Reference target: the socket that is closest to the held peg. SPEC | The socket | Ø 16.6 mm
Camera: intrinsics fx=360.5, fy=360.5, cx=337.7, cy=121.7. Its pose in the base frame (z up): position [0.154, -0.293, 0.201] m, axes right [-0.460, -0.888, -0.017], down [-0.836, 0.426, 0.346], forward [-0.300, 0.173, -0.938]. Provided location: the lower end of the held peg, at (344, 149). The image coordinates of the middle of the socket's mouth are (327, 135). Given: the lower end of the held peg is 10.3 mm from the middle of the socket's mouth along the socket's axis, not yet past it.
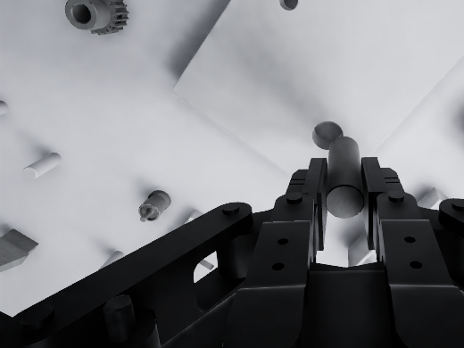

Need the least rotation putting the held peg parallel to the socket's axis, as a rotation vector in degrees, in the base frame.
[0, 0, 0]
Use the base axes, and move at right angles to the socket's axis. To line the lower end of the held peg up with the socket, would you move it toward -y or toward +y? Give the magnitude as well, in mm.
+y, 6.3 mm
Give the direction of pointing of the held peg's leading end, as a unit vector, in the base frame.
[0.01, 0.00, -1.00]
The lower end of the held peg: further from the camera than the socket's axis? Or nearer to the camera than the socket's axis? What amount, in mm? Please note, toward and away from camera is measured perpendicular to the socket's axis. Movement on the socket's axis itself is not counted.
further, 3.0 mm
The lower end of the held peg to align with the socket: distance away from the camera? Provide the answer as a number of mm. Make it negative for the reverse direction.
-3.0
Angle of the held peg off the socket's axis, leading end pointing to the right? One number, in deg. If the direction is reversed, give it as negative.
0
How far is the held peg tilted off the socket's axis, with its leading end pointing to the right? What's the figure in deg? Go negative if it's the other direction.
0
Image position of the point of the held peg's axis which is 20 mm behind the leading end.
(344, 167)
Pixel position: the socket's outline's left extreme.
(312, 134)
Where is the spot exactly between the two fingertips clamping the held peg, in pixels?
(344, 185)
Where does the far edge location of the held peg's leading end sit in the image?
(343, 163)
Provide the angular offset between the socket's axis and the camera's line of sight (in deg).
23 degrees
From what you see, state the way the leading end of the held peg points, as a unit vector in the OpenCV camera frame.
[0.01, -0.35, 0.94]
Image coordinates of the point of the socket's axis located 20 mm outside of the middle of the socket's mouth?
(325, 151)
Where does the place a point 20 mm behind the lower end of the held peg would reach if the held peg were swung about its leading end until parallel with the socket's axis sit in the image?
(344, 167)
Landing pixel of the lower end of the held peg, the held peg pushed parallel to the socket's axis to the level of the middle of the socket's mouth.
(344, 141)
